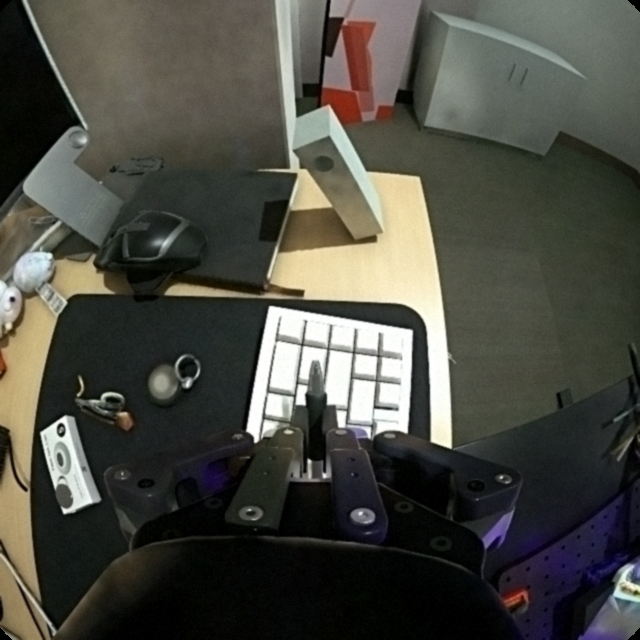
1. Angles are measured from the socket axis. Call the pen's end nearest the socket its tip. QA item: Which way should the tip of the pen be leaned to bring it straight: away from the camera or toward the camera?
The tip should be leaned 25° away from the camera.
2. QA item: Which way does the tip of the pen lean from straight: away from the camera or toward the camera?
The tip leans 25° toward the camera.
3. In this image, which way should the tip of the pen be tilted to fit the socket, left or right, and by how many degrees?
Right, 2 degrees
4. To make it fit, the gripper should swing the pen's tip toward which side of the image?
Right
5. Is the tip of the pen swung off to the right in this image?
No.
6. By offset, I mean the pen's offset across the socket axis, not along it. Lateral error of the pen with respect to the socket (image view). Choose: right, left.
Left
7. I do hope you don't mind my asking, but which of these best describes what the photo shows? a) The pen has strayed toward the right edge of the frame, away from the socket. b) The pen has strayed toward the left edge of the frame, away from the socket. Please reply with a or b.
b
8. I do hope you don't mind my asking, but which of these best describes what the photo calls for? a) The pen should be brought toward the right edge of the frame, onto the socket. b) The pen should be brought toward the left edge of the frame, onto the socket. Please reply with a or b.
a
